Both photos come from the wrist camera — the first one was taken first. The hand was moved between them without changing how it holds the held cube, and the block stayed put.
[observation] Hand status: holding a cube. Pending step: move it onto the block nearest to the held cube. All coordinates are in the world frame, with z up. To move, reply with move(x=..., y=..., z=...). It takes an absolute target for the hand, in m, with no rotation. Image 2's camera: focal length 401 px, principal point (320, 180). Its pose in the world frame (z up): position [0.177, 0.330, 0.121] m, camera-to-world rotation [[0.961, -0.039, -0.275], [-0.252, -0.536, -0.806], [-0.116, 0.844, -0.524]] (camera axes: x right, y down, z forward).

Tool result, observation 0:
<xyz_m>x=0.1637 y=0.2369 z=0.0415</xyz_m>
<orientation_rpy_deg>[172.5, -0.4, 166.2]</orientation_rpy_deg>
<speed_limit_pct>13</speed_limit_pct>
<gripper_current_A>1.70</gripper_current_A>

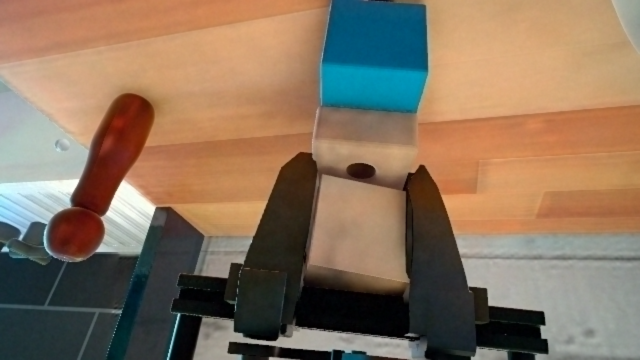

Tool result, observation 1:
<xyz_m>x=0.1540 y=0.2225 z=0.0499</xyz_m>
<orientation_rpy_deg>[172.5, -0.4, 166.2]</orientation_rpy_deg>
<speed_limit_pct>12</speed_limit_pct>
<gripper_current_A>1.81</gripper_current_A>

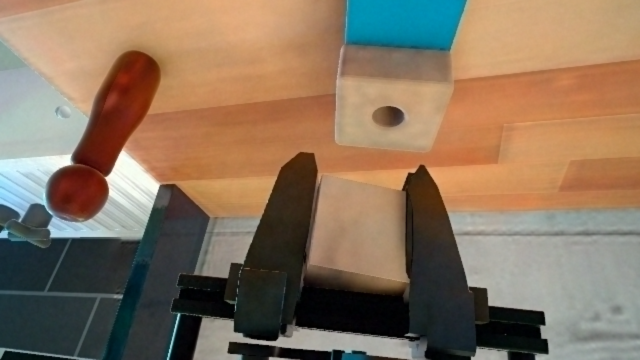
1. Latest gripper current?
1.81 A
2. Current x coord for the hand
0.1540
